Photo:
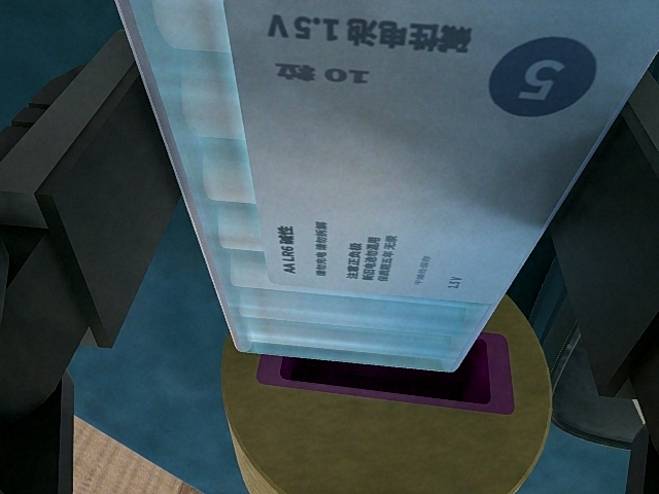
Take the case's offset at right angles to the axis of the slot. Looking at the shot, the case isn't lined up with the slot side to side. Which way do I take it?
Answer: Right
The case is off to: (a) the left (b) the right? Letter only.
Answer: a
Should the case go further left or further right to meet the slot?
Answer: right
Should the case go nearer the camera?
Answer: No
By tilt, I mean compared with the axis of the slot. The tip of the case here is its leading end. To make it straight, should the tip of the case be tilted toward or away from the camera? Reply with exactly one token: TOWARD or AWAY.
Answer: TOWARD
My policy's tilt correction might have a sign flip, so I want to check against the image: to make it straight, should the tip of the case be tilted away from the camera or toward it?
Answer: The tip should be tilted toward the camera.
